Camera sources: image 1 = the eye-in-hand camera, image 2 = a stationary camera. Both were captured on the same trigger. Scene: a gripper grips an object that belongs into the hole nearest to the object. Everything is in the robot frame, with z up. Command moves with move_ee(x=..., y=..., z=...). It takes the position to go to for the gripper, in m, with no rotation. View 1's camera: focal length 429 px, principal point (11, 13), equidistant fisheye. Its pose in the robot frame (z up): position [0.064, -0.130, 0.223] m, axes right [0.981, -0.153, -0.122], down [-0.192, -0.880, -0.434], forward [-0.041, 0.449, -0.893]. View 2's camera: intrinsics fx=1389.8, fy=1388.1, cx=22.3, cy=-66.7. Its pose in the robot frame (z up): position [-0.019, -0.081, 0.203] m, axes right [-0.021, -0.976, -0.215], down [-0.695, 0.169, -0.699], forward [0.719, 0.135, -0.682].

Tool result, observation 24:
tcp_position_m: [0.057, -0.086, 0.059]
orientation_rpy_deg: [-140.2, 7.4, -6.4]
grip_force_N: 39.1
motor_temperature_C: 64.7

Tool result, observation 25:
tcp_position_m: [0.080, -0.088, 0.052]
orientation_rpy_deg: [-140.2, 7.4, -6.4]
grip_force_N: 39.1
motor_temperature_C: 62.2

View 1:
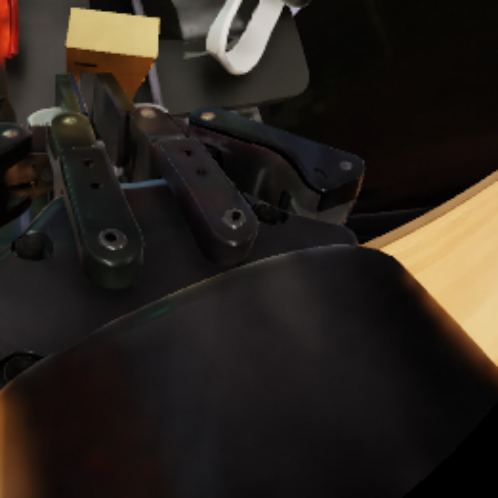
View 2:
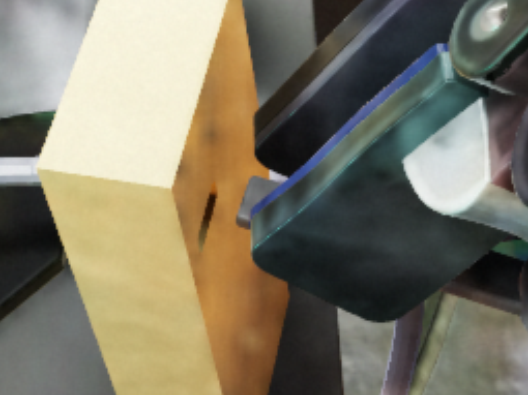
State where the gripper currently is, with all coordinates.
[0.080, -0.088, 0.052]
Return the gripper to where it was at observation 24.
move_ee(x=0.057, y=-0.086, z=0.059)
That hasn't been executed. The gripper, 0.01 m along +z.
move_ee(x=0.080, y=-0.088, z=0.062)
